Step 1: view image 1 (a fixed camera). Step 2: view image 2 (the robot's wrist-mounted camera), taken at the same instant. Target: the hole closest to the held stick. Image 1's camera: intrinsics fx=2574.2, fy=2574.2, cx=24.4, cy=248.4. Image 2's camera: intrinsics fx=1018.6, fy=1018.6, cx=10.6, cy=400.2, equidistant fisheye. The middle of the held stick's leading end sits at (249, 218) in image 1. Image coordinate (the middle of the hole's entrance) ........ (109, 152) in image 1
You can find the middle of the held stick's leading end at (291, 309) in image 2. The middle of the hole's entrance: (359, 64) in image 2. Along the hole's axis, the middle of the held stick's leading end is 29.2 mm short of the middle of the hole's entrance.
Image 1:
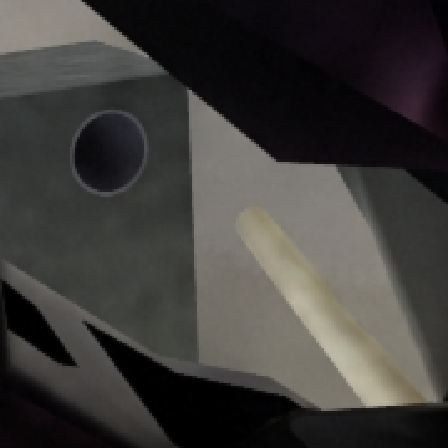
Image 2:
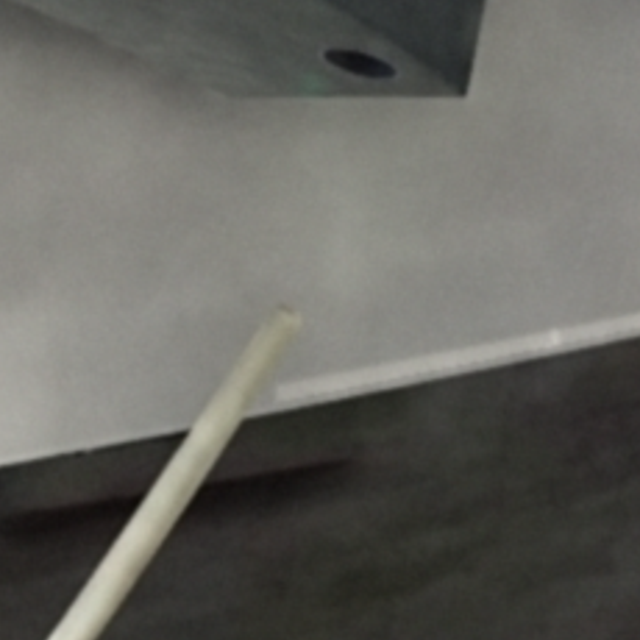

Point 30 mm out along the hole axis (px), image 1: (248, 205)
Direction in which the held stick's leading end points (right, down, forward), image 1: [-0.32, -0.50, 0.80]
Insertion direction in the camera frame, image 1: [-0.43, -0.21, 0.88]
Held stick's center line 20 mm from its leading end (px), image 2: (197, 454)
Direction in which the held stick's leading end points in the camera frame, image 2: [0.49, -0.82, -0.29]
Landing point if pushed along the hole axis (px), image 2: (352, 66)
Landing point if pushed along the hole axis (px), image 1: (114, 165)

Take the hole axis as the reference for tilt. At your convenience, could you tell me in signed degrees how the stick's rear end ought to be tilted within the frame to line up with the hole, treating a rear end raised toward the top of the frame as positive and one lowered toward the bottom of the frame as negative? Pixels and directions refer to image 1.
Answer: +19°

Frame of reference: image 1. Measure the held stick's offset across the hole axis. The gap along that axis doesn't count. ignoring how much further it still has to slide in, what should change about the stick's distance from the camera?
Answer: make it closer

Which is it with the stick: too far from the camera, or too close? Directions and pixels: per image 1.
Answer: Too far from the camera, 1.2 mm.

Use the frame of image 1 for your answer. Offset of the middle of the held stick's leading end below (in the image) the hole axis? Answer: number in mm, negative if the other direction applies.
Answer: 1.2

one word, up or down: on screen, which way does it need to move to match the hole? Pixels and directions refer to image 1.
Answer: up

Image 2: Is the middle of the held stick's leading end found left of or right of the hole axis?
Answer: Left

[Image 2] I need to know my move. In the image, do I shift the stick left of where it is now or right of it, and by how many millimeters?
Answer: Right of it, 0.7 mm
